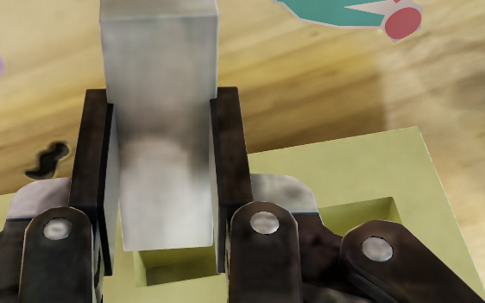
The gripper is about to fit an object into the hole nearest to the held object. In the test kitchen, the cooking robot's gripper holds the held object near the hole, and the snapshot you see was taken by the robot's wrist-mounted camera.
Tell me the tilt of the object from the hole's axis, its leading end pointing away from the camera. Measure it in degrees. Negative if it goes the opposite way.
-11
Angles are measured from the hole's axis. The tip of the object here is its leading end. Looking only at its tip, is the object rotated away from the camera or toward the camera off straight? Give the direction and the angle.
Toward the camera, 11°
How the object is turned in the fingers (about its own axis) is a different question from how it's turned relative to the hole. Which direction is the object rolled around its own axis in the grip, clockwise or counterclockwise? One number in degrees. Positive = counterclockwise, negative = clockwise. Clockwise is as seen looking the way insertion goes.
3
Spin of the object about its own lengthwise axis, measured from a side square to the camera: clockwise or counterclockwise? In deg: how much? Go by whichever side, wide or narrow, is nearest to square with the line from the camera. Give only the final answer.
1° counterclockwise
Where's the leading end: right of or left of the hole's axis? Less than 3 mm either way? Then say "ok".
ok
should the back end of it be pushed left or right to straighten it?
left
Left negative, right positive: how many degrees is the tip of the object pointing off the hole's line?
-10°
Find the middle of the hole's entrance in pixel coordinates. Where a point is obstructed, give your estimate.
(175, 256)
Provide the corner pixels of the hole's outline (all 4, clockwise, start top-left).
(132, 238), (214, 225), (221, 274), (135, 288)
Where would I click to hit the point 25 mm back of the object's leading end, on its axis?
(164, 166)
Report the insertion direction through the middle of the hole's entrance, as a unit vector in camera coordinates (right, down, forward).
[0.14, 0.61, 0.78]
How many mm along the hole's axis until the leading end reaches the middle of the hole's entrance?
18.7 mm
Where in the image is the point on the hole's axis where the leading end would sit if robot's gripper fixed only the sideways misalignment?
(166, 228)
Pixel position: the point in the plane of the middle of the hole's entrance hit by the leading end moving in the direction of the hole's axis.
(176, 256)
